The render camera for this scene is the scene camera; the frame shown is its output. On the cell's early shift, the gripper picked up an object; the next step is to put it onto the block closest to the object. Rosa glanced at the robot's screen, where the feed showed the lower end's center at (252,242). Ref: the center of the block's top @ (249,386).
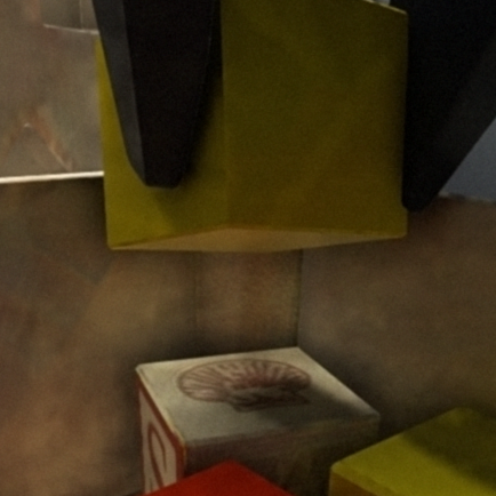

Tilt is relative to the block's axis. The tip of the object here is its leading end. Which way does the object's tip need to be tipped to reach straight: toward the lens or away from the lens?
Away from the lens, by 16°.
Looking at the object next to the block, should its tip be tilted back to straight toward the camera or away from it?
Its tip should be tilted back away from the camera.
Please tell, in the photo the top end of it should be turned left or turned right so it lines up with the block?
right
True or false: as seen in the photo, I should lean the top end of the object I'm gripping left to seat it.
False
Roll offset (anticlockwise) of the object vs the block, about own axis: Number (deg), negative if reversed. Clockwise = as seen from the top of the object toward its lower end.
17
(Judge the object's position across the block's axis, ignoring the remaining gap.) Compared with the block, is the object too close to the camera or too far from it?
Too close
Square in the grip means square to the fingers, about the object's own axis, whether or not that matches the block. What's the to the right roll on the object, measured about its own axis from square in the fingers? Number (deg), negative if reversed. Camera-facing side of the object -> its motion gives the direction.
14
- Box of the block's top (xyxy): [132, 345, 384, 444]
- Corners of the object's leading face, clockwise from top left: (106,249), (227,228), (409,236), (269,252)
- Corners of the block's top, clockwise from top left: (132,363), (299,345), (384,413), (181,444)
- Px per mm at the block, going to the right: 6.6
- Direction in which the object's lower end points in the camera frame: [0.03, 0.99, 0.16]
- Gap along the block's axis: 22 mm
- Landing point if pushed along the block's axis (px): (249,394)
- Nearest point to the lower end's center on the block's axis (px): (253,238)
